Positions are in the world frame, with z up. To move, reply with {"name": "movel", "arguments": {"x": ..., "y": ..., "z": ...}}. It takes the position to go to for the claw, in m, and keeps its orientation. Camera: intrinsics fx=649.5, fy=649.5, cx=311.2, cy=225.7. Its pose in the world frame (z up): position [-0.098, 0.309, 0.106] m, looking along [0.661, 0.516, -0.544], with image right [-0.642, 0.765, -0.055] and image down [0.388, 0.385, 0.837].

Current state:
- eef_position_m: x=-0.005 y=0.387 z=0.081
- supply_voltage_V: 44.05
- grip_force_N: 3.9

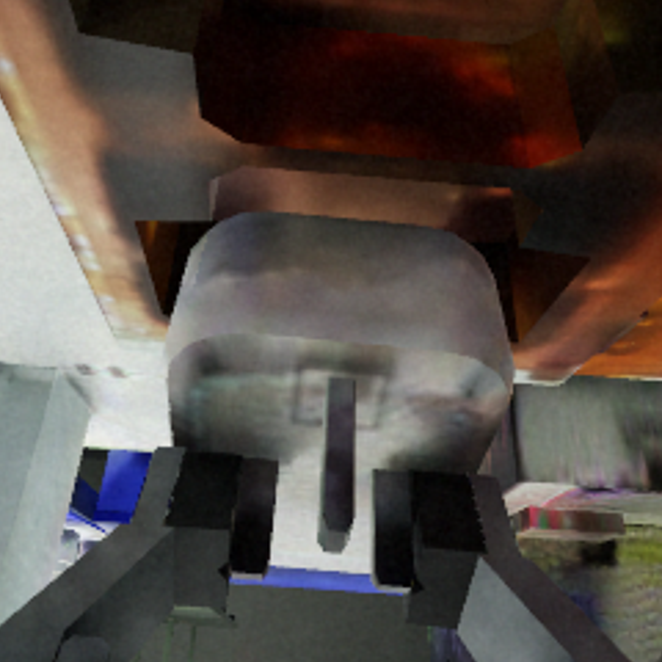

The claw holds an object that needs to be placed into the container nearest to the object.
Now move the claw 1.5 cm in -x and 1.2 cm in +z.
{"name": "movel", "arguments": {"x": -0.020, "y": 0.387, "z": 0.093}}
